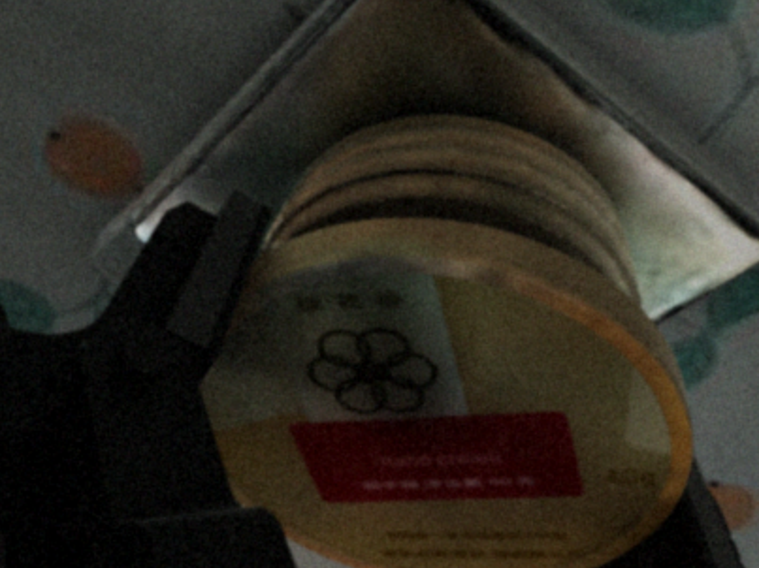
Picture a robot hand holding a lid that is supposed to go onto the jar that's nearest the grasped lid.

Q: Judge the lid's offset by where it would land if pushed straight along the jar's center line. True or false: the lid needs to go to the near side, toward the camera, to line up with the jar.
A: False
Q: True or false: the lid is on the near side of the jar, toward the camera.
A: True
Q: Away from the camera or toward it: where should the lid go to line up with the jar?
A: Away from it
